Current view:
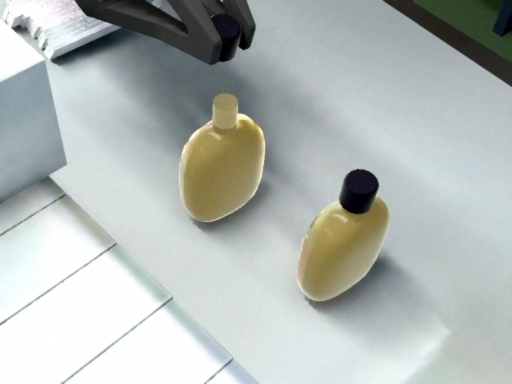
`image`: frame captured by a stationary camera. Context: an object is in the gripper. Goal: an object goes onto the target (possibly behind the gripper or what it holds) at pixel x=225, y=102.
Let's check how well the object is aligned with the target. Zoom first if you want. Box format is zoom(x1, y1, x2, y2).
zoom(130, 0, 300, 170)
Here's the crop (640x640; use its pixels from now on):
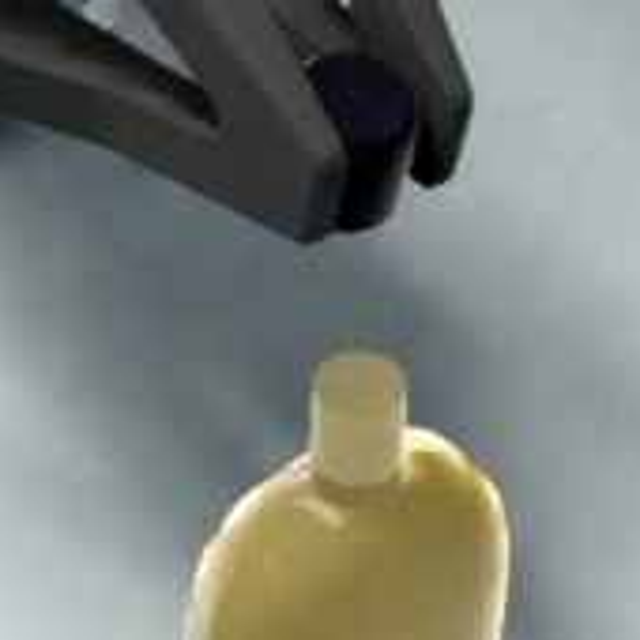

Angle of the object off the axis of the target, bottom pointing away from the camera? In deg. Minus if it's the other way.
7

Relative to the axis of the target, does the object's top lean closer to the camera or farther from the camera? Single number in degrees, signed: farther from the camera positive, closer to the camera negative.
-7

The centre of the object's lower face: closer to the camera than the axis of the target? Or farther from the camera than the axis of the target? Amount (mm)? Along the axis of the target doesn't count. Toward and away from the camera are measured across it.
farther, 0.8 mm

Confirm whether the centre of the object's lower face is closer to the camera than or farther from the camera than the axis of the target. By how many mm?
farther, 0.8 mm

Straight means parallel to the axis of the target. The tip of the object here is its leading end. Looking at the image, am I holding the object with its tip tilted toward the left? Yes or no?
Yes

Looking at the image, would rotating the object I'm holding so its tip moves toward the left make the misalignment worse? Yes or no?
Yes

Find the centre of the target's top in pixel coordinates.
[360, 384]

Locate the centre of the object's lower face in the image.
[335, 184]

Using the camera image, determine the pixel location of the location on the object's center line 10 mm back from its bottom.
[348, 122]

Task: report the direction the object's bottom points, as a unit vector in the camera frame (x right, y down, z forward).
[-0.18, 0.51, 0.84]

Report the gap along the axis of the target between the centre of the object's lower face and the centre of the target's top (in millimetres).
30.2 mm

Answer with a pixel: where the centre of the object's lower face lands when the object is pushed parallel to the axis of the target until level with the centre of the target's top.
[328, 378]
